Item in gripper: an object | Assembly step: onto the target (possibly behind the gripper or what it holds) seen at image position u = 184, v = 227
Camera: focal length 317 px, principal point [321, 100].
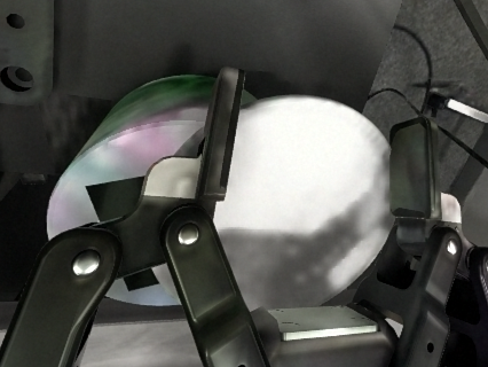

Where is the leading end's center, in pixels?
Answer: [286, 212]

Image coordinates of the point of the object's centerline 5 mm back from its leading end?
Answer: [289, 219]

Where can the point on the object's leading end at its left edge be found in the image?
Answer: [148, 237]

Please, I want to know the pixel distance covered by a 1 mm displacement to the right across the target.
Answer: 2.5

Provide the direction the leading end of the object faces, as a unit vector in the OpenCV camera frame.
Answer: [-0.34, -0.29, 0.90]

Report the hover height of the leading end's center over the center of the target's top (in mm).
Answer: 10.6 mm

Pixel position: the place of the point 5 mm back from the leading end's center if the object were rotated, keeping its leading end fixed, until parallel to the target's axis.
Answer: [288, 220]

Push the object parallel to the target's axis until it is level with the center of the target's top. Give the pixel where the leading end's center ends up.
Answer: [282, 195]

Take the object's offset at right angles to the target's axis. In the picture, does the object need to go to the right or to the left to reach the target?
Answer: It needs to go to the left.

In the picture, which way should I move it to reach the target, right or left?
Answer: left

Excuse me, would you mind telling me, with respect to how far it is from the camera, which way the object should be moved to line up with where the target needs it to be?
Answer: Farther from the camera

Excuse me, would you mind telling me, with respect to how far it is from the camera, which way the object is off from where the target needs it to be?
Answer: Too near the camera

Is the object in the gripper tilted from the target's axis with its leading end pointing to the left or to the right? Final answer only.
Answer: left

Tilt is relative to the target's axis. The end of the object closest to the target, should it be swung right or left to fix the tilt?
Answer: It should be swung right.

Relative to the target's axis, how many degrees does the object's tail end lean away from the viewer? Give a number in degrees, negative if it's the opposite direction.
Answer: -6

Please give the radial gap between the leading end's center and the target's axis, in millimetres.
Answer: 42.8 mm
